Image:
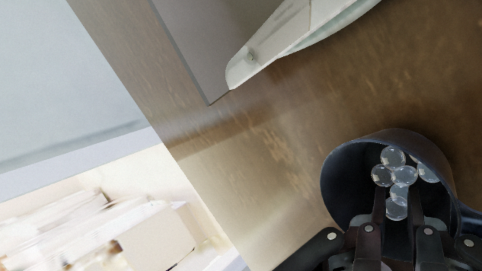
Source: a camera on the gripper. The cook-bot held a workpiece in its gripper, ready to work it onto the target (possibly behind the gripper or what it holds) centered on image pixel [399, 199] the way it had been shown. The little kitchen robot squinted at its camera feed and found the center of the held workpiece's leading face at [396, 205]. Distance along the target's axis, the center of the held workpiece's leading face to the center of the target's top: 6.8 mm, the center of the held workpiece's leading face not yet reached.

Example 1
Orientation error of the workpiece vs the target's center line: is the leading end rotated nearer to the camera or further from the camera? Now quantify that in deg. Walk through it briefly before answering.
Leading end at [396, 205]
10 mm back along its center line: [396, 214]
If it were straight, that would be at [391, 214]
The difference has a component of 1.9 px nearer to the camera
At about 1.04 px/mm, that's 1.9 / 1.04 = 1.8 mm
Its rear end leans asin(1.8 / 10) = 10° that way, so its leading end points further from the camera
Answer: further, 10°

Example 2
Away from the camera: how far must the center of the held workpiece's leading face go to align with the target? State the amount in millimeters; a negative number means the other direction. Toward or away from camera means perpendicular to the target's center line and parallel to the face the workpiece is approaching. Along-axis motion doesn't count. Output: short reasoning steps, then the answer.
Leading end at [396, 205], target at [399, 199]
Gap along the axis ≈ 6.8 mm
Pushed straight on, it lands at [399, 199]
Its miss has a component of 0.0 px nearer to the camera
Scale that way ≈ 1.0 px/mm
Offset = 0.0 / 1.0 = 0.0 mm
Answer: 0.0

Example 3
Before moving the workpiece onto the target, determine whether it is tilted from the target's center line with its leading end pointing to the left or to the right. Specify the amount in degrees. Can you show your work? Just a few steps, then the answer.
Leading end at [396, 205]
10 mm back along its center line: [396, 214]
If it were straight, that would be at [391, 214]
The difference has a component of 4.7 px to the right
At about 1.52 px/mm, that's 4.7 / 1.52 = 3.1 mm
Its rear end leans asin(3.1 / 10) = 18° that way, so its leading end points to the left
Answer: left, 18°
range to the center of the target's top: 19.1 cm
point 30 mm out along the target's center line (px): [383, 228]
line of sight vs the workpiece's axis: 38°
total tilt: 21°
